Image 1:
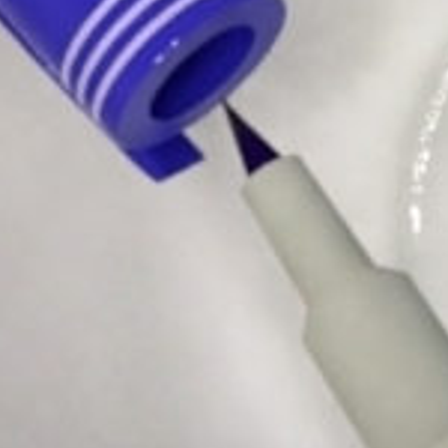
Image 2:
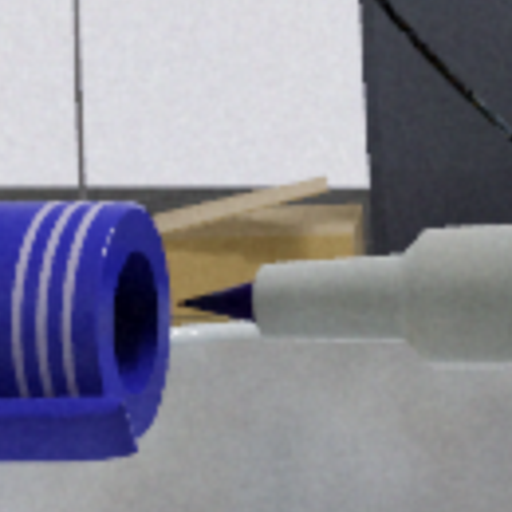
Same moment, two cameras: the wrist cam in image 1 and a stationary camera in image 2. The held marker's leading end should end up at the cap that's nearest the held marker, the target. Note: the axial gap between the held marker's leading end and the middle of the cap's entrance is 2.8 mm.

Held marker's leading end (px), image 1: (218, 94)
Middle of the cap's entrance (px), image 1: (202, 73)
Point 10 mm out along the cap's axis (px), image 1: (281, 161)
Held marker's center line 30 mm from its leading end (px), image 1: (417, 403)
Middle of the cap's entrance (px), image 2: (136, 323)
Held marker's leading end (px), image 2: (171, 303)
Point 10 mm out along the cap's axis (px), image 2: (261, 326)
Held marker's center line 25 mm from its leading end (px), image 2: (485, 296)
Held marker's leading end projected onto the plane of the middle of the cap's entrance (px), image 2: (136, 302)
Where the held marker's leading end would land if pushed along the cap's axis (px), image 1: (196, 69)
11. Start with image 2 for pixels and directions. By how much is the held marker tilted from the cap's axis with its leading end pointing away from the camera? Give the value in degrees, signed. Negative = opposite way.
8.4
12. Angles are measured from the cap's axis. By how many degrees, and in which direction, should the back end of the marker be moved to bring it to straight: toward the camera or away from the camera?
8.4°, away from the camera
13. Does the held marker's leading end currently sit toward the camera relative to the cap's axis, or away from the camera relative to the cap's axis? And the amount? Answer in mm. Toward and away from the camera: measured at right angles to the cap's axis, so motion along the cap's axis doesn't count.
Away, 0.1 mm
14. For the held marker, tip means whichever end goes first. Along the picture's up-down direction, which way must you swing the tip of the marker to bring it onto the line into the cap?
Upward
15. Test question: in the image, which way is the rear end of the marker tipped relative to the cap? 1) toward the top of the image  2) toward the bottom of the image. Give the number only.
1
